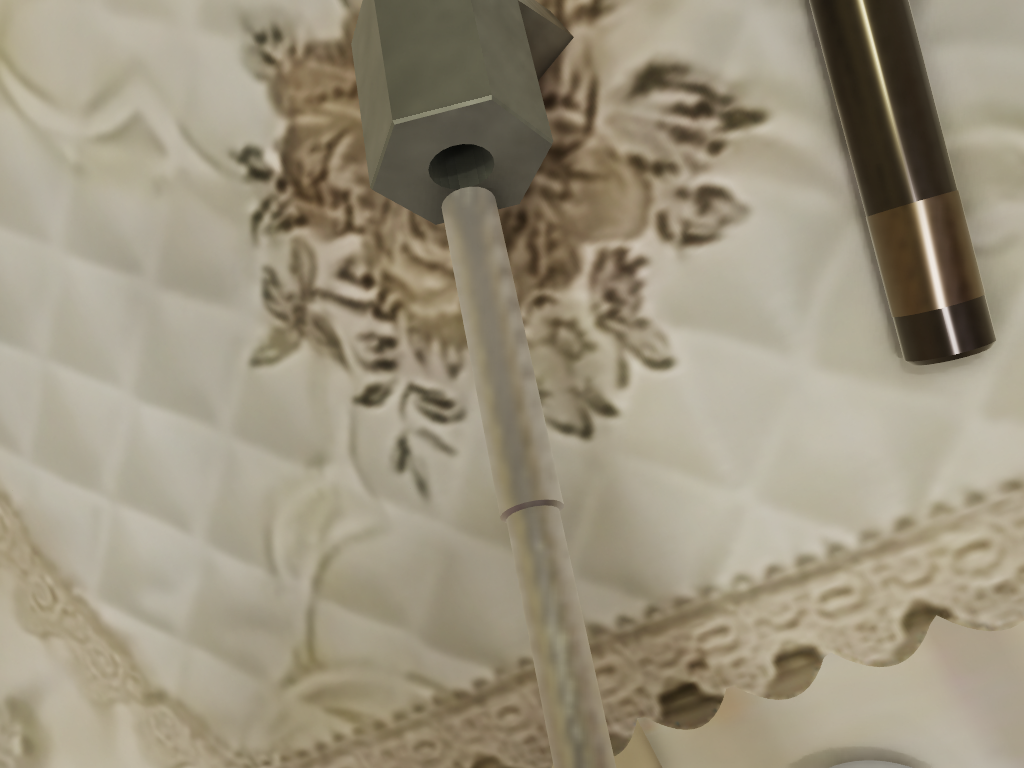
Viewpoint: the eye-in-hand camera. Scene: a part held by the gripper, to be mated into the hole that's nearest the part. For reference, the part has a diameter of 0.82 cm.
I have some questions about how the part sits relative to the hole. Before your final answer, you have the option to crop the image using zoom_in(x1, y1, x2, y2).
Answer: zoom_in(300, 90, 580, 370)
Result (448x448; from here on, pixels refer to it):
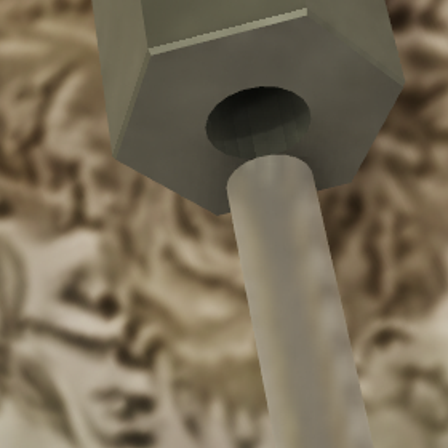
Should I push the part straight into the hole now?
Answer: No. Shift the part 2 mm towards the camera. Then guide it straight in.
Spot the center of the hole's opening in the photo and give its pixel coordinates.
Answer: (258, 123)
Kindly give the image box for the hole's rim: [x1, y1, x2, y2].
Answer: [206, 86, 310, 158]
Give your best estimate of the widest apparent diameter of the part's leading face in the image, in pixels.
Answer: 87
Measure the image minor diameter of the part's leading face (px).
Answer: 54
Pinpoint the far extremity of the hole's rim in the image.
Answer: (265, 157)
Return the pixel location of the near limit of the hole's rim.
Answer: (251, 87)
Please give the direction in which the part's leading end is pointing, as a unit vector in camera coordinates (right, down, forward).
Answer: [-0.18, -0.87, 0.45]
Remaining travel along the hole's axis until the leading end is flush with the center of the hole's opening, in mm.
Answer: 6 mm
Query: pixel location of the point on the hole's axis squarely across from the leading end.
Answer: (267, 171)
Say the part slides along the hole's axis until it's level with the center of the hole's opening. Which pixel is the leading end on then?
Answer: (260, 136)
